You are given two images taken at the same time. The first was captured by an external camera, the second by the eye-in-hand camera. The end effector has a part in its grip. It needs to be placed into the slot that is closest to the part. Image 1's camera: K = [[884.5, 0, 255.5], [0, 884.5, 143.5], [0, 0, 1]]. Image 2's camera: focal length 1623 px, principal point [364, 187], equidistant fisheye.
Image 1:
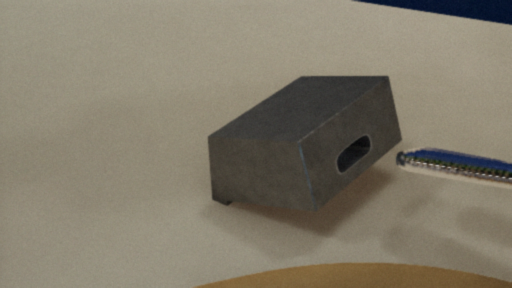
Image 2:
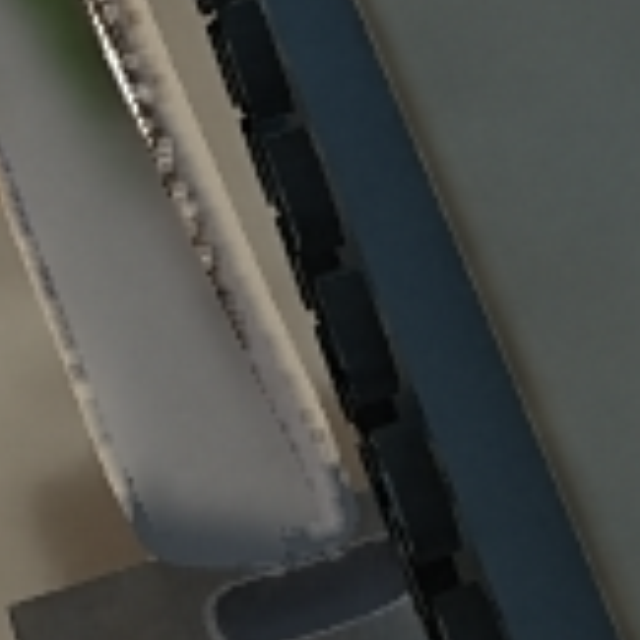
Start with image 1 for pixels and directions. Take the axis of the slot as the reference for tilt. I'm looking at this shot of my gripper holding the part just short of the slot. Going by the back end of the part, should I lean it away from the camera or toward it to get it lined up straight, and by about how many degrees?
Toward the camera, 4°
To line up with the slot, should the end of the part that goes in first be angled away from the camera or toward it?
away
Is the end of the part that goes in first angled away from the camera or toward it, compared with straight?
toward
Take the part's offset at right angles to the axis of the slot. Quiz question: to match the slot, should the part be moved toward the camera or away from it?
Toward it
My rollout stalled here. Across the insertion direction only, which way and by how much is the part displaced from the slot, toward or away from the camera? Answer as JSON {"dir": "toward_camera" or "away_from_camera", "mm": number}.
{"dir": "away_from_camera", "mm": 3.9}
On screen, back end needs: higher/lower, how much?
Higher, 6°
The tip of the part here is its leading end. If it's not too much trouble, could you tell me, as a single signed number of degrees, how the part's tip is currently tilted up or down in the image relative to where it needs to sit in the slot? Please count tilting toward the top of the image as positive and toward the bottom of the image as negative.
+6°
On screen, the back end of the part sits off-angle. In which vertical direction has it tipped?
Down
